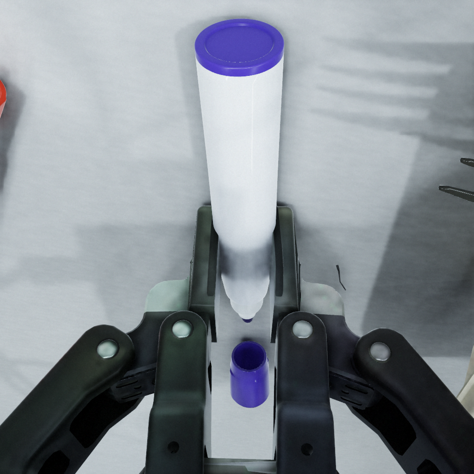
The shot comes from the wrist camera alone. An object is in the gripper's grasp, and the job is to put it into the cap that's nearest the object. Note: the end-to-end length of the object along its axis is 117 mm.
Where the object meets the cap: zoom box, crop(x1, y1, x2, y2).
crop(160, 240, 320, 400)
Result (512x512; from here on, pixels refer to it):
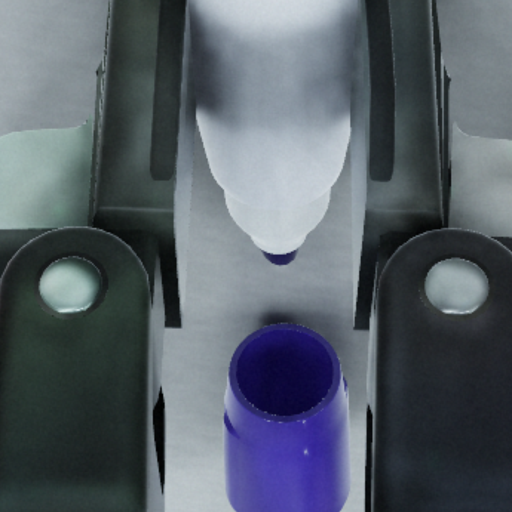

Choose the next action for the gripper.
Tilt the object's tail end 4° away from the viewer, pivoting on its leading end. Move the object 3.2 mm toward the viewer. Then guide it straight in.

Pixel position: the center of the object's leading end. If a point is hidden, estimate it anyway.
(282, 256)

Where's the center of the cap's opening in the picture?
(284, 371)

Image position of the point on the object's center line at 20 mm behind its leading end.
(280, 167)

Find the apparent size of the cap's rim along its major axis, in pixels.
97 px

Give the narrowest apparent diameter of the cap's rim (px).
86 px

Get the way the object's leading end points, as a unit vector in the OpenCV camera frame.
[0.03, 0.62, 0.79]

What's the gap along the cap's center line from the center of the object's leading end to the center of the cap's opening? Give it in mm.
21.9 mm

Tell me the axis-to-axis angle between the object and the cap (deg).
4°
